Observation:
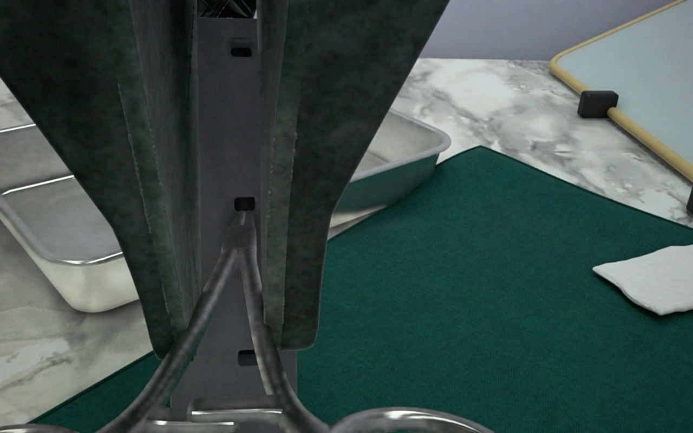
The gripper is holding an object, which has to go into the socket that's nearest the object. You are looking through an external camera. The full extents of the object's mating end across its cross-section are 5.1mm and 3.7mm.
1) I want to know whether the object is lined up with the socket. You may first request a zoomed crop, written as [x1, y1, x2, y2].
[190, 160, 290, 260]
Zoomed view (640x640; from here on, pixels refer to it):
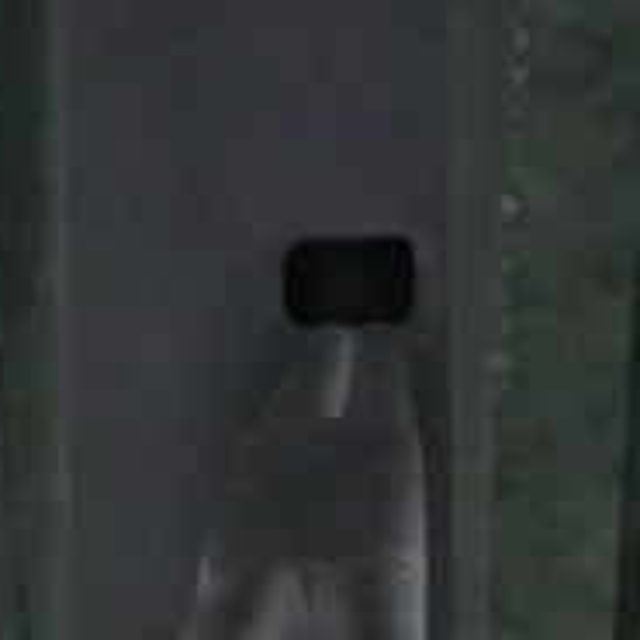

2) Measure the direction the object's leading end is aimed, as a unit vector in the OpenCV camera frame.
[-0.10, -0.24, 0.97]

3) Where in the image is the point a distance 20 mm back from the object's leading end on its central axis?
[331, 479]

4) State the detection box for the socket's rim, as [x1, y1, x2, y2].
[280, 234, 424, 344]

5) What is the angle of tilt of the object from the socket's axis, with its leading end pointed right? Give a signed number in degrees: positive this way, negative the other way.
+3

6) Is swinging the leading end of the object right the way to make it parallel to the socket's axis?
No

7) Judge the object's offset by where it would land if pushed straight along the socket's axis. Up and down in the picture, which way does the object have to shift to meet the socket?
Up

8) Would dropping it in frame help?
No

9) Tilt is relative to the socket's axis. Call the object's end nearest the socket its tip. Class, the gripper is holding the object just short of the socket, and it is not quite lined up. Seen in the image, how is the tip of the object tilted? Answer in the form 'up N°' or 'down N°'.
up 10°

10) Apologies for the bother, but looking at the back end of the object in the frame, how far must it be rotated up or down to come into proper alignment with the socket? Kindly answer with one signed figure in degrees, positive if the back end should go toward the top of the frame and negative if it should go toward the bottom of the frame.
+10°

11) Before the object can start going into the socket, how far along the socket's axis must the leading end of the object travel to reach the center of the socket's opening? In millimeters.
Unclear when looking along the axis: about 0 to 14 mm. A side view would help.

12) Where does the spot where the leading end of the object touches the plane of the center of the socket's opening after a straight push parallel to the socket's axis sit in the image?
[353, 342]

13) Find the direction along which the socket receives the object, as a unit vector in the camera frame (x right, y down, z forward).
[-0.16, -0.06, 0.99]

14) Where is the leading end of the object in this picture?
[354, 347]

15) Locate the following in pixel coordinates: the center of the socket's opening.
[352, 289]

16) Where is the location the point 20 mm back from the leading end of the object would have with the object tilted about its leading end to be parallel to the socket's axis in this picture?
[362, 381]

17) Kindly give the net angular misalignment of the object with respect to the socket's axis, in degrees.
11
